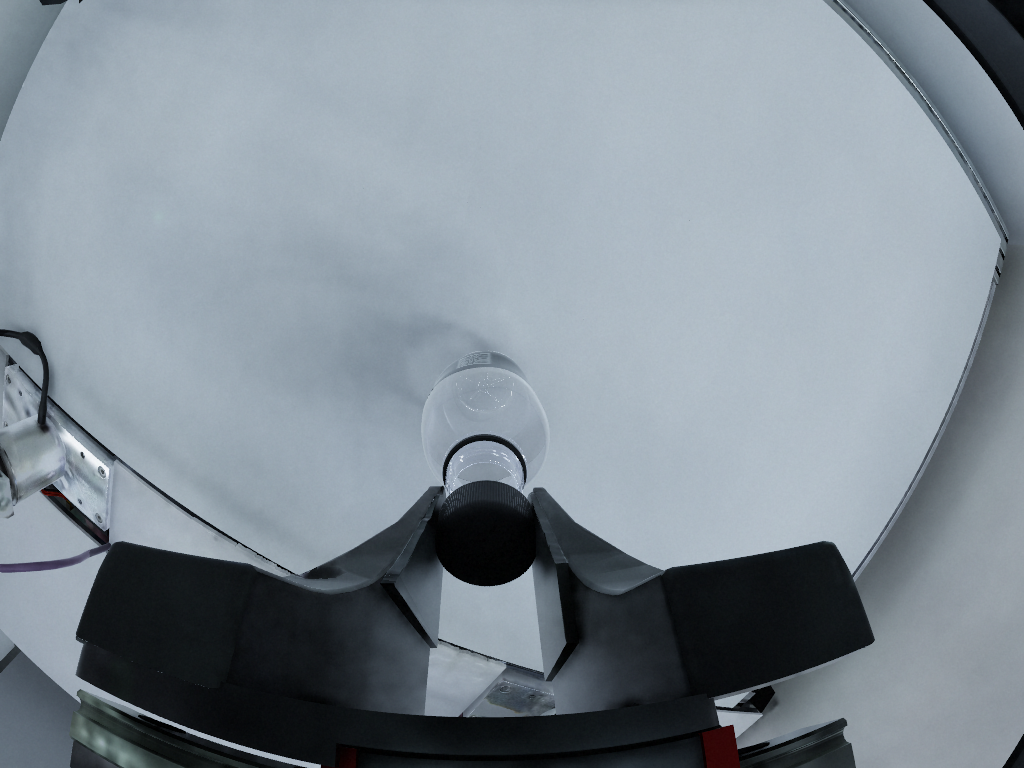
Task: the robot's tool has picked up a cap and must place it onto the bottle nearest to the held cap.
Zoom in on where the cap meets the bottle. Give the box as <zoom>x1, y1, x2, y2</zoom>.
<zoom>390, 410, 550, 570</zoom>
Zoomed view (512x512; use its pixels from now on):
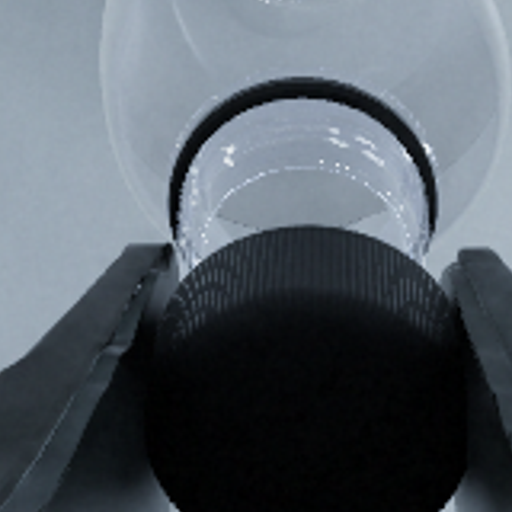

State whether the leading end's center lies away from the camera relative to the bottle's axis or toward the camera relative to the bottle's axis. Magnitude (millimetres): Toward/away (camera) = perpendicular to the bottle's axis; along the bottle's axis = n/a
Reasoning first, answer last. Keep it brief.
Leading end at x=309, y=362, bottle at x=304, y=265
Gap along the axis ≈ 14.4 mm
Pushed straight on, it lands at x=308, y=292
Its miss has a component of 26.9 px away from the camera
Scale that way ≈ 8.36 px/mm
Offset = 26.9 / 8.36 = 3.2 mm
Answer: 3.2 mm away

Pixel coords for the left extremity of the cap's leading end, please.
x=155, y=361

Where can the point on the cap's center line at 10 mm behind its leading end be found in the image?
x=308, y=418

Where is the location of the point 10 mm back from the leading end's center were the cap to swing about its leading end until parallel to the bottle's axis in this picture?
x=311, y=418

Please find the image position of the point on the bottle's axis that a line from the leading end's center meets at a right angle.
x=305, y=333
